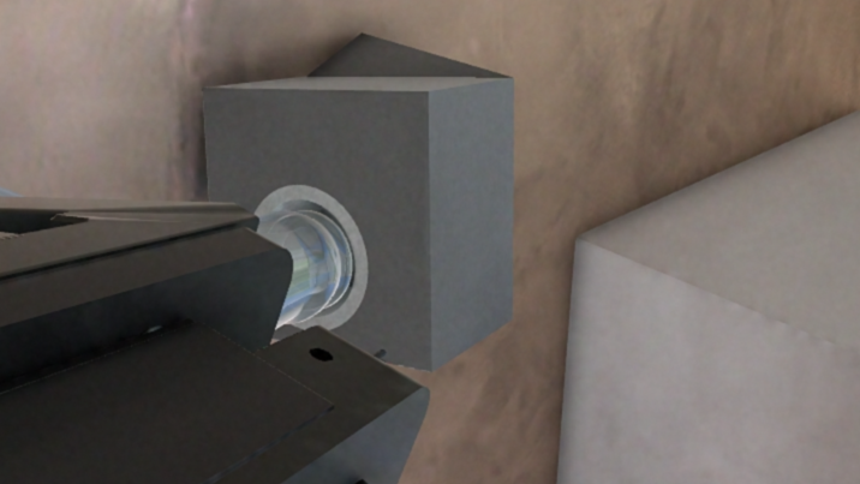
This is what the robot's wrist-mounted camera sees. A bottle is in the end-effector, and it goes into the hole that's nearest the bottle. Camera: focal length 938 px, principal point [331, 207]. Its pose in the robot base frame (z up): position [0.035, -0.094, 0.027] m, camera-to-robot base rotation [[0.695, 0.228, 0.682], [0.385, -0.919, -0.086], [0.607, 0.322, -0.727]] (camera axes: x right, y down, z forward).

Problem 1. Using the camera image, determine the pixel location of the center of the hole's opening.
[304, 258]
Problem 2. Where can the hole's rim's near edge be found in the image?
[350, 241]
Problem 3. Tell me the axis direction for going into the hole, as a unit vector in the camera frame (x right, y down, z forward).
[0.57, -0.18, 0.80]
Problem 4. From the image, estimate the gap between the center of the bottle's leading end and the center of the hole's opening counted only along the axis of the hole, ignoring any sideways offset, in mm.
14
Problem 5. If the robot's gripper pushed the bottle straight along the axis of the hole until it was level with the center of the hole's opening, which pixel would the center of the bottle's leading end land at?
[341, 248]
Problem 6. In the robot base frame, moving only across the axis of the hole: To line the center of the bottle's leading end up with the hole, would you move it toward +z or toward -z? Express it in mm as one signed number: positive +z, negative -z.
-11
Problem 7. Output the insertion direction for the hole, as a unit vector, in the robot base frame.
[0.90, 0.31, -0.29]
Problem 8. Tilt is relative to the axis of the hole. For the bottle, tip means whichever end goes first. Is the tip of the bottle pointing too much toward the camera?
No
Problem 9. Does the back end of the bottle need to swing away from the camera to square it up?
Yes
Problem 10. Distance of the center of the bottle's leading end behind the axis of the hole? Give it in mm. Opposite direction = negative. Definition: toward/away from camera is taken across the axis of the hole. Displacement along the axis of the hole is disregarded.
-14
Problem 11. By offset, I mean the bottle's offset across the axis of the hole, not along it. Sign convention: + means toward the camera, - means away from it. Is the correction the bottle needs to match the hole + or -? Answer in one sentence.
The correction is -.
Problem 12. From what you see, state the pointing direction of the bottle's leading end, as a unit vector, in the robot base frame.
[0.91, 0.22, -0.34]
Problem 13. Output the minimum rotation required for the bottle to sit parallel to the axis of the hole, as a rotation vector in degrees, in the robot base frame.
[2, -2, 5]
